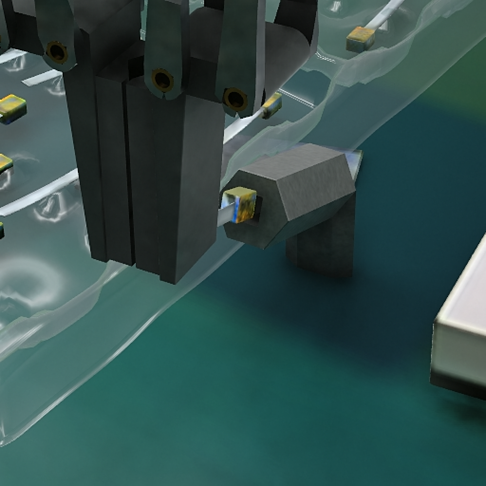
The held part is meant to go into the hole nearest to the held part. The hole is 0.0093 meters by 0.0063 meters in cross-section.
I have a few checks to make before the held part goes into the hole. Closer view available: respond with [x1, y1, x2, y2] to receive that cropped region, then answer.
[190, 130, 290, 230]
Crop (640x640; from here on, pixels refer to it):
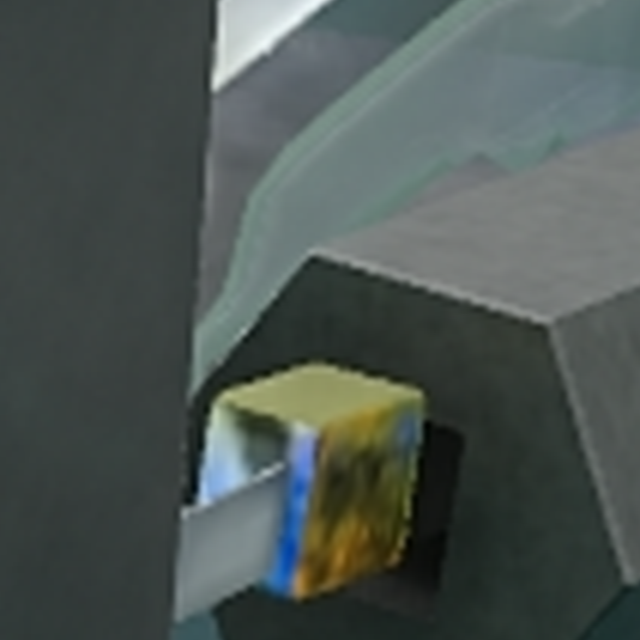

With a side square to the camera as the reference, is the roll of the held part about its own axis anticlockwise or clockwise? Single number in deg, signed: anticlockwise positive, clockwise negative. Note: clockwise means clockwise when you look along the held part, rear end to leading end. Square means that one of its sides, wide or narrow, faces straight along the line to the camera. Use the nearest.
-30

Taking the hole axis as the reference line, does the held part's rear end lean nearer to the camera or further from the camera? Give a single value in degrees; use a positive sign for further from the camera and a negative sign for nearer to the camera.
-1

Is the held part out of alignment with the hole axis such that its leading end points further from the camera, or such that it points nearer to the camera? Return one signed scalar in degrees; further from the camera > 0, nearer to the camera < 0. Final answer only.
1
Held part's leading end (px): (364, 462)
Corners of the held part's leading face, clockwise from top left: (325, 359), (430, 387), (402, 565), (298, 536)
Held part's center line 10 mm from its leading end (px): (267, 495)
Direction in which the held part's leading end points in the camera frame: [0.44, -0.17, 0.88]
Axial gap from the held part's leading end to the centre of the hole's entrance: 2.1 mm
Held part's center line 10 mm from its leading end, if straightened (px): (265, 503)
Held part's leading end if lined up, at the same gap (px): (369, 518)
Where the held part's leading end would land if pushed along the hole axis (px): (384, 454)
